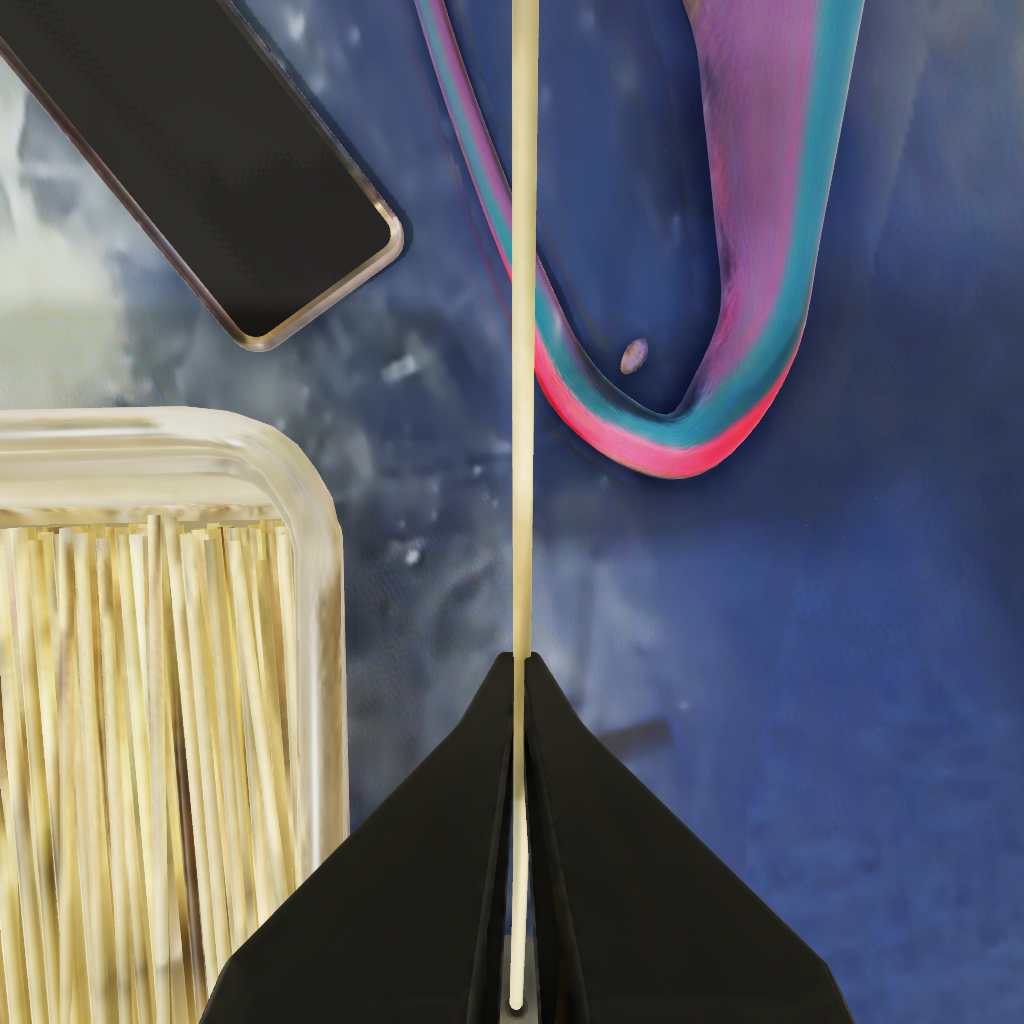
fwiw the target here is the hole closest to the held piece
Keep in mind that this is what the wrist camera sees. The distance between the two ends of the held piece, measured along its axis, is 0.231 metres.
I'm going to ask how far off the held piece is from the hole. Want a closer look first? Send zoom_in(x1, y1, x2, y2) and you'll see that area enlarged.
zoom_in(460, 904, 580, 1024)
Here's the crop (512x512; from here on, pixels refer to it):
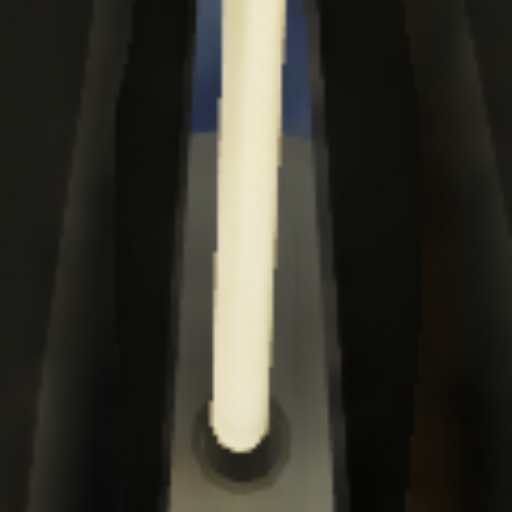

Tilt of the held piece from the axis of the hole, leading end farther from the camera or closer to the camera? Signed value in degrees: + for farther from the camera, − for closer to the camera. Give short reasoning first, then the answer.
If it were straight, the held piece would be seen about 31° from end-on
It's seen about 26° from end-on
Its back end leans 31 - 26 = 5° closer to the camera, so its leading end points farther from the camera
=> +5

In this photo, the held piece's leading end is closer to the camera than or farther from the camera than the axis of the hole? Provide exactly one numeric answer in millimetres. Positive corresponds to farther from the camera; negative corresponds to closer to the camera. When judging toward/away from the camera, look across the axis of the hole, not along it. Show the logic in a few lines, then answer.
Leading end at (240, 416), hole at (241, 438)
Gap along the axis ≈ 2.6 mm
Pushed straight in, it lands at (239, 444)
Its miss has a component of 5.4 px closer to the camera
Scale that way ≈ 17.77 px/mm
Offset = 5.4 / 17.77 = 0.3 mm
=> -0.3
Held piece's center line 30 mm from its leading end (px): (243, 121)
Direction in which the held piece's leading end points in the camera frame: [0.00, 0.94, 0.34]
